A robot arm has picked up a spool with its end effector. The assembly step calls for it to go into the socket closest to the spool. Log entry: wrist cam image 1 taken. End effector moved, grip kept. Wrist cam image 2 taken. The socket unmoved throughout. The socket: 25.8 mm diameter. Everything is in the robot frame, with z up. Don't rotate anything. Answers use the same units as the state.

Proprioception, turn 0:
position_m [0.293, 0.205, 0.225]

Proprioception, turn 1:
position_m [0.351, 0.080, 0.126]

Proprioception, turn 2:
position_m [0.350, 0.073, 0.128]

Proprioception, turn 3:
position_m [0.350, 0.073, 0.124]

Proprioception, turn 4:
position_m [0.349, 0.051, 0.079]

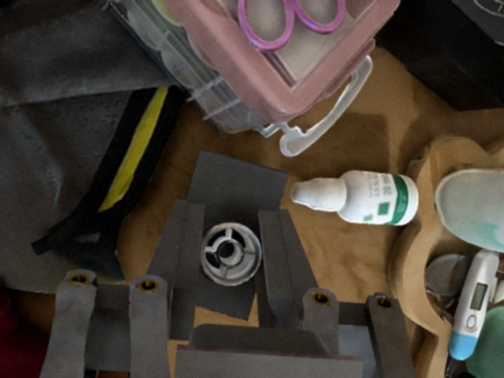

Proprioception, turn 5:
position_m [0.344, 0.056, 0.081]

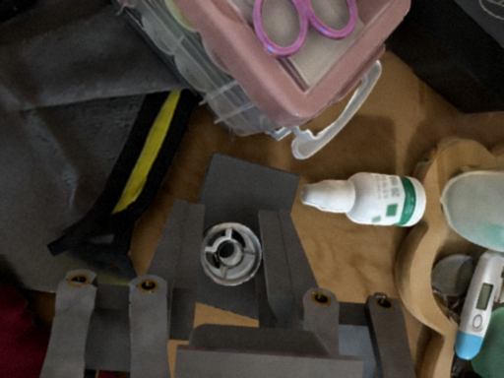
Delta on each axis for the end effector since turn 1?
[-0.007, -0.024, -0.045]
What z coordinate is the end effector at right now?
0.081 m
